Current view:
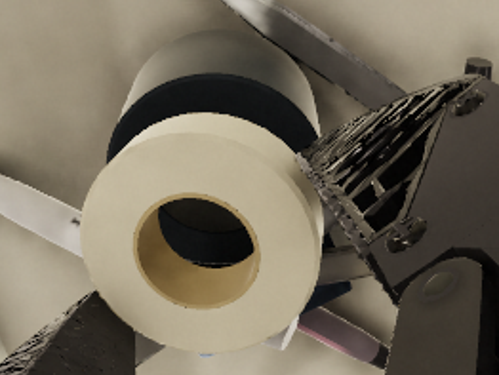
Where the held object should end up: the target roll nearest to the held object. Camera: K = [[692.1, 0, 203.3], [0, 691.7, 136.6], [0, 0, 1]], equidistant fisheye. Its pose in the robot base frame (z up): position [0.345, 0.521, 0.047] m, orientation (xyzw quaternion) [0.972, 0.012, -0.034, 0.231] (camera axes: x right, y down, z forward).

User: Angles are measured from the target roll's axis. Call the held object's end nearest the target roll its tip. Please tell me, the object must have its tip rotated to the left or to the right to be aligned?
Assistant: To the left.
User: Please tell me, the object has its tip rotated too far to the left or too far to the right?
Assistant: Too far to the right.
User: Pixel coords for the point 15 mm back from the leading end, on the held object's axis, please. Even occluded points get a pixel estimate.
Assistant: (196, 250)
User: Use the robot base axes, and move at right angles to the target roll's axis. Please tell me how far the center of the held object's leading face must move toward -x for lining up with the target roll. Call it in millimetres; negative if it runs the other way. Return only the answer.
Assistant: +0.5
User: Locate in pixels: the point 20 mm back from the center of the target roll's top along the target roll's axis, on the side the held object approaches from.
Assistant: (209, 224)
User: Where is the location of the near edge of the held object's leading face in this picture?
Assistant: (225, 112)
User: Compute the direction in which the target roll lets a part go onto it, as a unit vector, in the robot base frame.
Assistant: [0.00, 0.00, -1.00]
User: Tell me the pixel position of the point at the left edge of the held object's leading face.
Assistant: (103, 201)
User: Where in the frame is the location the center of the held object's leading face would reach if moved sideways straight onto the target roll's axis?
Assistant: (208, 233)
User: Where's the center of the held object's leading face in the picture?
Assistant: (210, 220)
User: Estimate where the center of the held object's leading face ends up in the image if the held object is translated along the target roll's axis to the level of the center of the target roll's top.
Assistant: (216, 166)
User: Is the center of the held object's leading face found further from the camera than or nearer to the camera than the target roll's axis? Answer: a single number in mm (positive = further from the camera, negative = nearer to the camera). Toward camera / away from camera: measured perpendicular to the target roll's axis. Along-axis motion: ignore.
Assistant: -3.5
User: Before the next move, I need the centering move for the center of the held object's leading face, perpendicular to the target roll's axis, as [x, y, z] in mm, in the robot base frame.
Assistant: [-0.5, -3.5, 0.0]
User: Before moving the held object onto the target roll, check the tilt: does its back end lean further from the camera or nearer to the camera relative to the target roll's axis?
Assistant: nearer
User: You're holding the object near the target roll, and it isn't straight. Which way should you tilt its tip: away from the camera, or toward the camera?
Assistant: toward
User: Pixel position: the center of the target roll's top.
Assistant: (214, 178)
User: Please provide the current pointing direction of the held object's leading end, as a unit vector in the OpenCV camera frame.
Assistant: [0.19, -0.28, 0.94]
